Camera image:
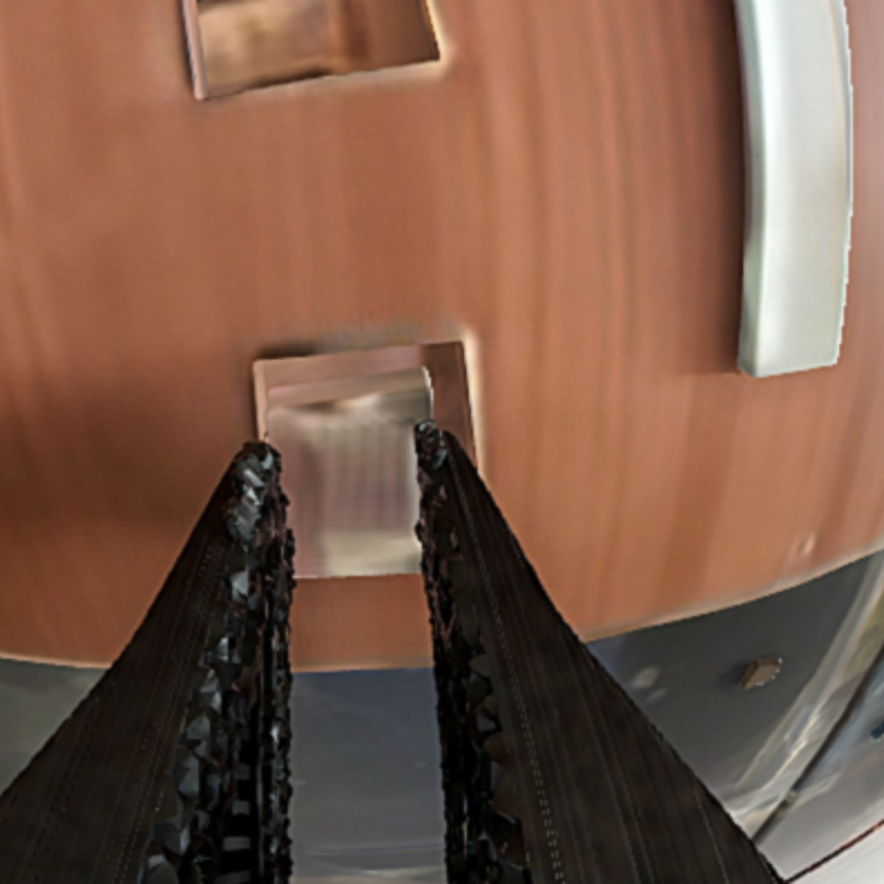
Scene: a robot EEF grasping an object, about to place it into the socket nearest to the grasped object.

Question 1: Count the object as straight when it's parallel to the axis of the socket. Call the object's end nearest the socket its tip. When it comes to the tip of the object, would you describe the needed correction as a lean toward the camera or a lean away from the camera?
Away

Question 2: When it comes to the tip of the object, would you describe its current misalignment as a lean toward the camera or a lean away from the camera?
Toward

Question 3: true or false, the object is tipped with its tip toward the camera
true

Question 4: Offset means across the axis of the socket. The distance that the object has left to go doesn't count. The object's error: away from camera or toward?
Toward the camera.

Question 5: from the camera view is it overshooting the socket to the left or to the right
to the left
